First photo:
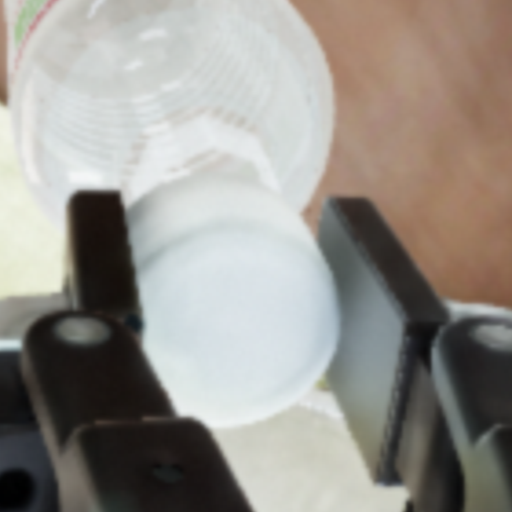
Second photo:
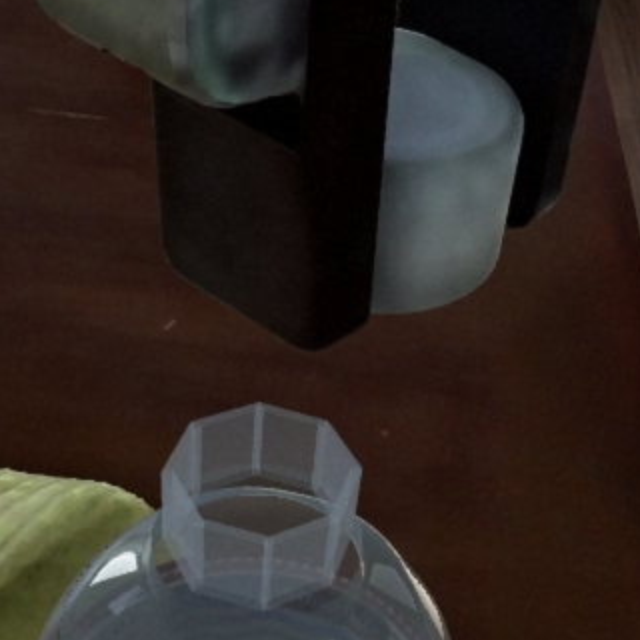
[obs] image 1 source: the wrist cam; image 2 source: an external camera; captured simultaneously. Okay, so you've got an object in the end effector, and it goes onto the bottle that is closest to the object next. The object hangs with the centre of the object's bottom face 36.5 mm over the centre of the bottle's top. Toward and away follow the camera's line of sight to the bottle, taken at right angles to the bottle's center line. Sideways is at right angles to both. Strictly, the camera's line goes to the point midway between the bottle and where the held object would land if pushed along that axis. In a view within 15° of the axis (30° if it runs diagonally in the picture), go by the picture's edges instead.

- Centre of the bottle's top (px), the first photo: [213, 209]
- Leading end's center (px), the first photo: [206, 273]
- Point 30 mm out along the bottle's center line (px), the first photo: [247, 287]
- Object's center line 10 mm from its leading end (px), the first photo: [218, 305]
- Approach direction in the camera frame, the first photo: [-0.05, -0.36, 0.93]
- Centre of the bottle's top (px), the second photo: [263, 470]
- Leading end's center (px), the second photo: [362, 227]
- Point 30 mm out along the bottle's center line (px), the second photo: [276, 281]
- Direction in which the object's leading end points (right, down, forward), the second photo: [-0.19, 0.72, 0.67]
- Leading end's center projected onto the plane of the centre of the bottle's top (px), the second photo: [332, 461]
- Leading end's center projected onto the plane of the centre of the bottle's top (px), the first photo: [170, 180]

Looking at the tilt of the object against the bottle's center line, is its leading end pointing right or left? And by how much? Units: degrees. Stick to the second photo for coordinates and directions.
0°

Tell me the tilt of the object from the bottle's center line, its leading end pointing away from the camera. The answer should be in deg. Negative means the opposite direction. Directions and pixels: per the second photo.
0

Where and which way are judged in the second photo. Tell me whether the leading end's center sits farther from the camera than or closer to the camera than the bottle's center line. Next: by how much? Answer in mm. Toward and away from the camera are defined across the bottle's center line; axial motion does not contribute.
2.6 mm farther

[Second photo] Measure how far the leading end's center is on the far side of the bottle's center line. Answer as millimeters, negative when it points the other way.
2.6
